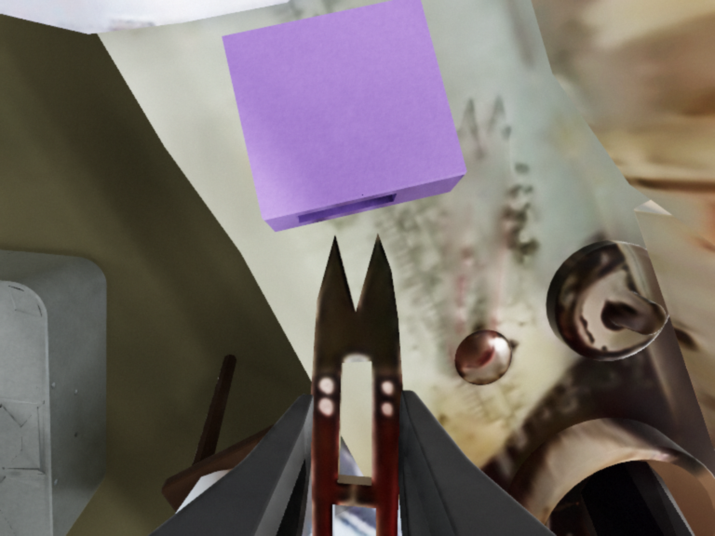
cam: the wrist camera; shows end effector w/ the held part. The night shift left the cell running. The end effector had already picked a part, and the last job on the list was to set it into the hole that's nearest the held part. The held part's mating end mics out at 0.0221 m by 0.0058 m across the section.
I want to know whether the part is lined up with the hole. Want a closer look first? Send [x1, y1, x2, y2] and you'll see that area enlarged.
[180, 120, 590, 530]
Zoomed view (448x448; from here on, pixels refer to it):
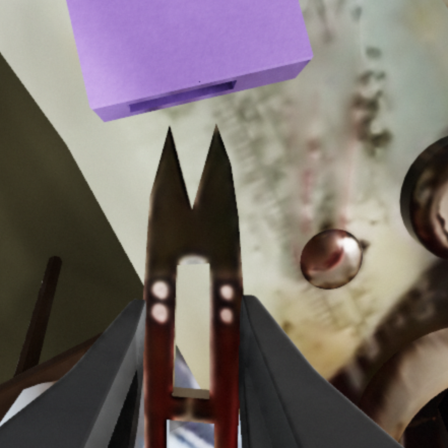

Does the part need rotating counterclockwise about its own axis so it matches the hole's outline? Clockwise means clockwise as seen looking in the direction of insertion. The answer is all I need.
no

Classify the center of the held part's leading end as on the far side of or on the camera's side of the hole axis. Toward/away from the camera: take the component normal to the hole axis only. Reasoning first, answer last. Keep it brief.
Leading end at (193, 125), hole at (182, 96)
Gap along the axis ≈ 4.7 mm
Pushed straight in, it lands at (189, 106)
Its miss has a component of 11.3 px away from the camera
Scale that way ≈ 0.93 px/mm
Offset = 11.3 / 0.93 = 12.2 mm
=> far side

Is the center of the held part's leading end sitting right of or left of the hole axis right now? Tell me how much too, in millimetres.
right, 1.0 mm

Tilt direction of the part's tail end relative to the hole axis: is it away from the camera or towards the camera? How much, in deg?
towards, 2 degrees

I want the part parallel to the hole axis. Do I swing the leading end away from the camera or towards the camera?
towards

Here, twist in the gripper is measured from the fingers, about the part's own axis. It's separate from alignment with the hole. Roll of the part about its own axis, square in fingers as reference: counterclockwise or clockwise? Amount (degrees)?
counterclockwise, 2 degrees

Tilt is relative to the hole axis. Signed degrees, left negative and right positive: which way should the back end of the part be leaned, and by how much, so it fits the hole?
+14°

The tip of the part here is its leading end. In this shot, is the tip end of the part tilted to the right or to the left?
It's tilted to the right.

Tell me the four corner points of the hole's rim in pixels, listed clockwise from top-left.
(126, 105), (237, 79), (233, 88), (130, 112)

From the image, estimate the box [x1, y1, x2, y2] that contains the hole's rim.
[126, 79, 237, 112]

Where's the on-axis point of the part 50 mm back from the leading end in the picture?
(191, 338)

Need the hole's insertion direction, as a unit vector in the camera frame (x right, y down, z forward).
[-0.23, -0.97, 0.09]

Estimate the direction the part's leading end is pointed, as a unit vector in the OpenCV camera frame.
[0.01, -0.99, 0.12]
